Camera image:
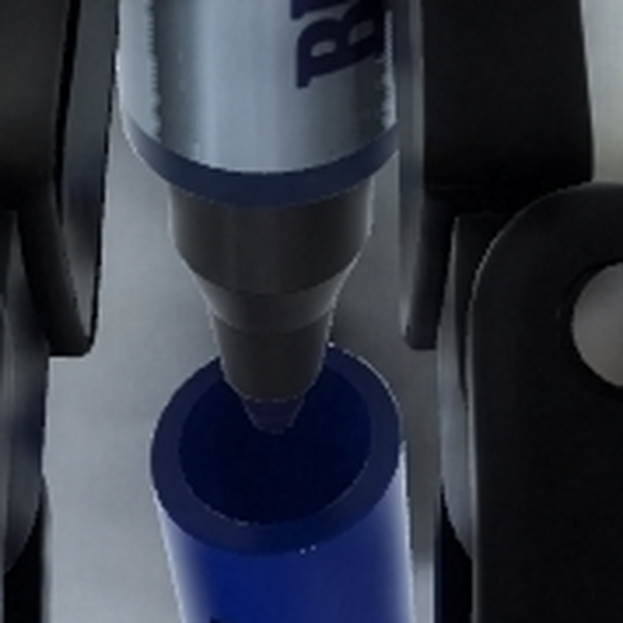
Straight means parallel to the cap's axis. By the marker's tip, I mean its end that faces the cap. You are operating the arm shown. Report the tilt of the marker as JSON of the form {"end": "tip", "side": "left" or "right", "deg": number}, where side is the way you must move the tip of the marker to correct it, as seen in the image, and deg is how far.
{"end": "tip", "side": "right", "deg": 5}
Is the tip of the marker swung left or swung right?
It's swung left.
